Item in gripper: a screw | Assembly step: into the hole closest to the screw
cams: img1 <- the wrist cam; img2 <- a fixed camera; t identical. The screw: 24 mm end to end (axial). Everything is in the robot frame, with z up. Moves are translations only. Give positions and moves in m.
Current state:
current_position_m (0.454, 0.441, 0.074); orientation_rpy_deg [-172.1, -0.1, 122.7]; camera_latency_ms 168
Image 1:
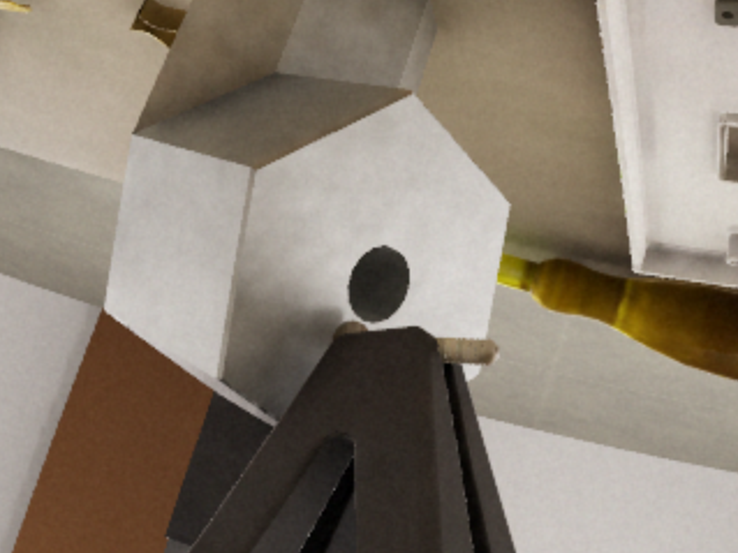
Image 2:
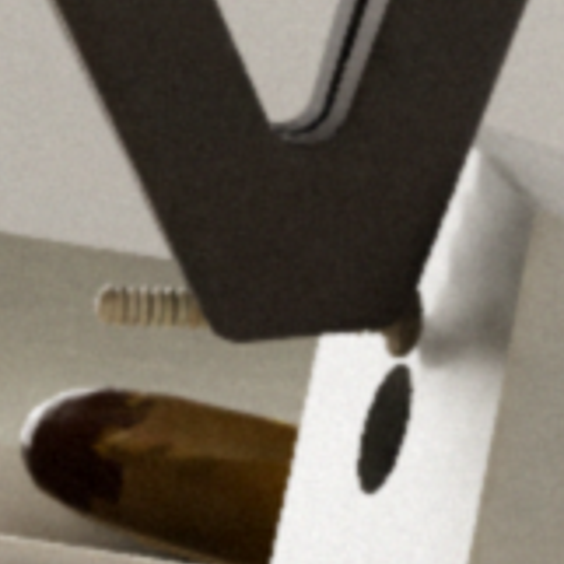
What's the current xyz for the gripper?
(0.454, 0.441, 0.074)
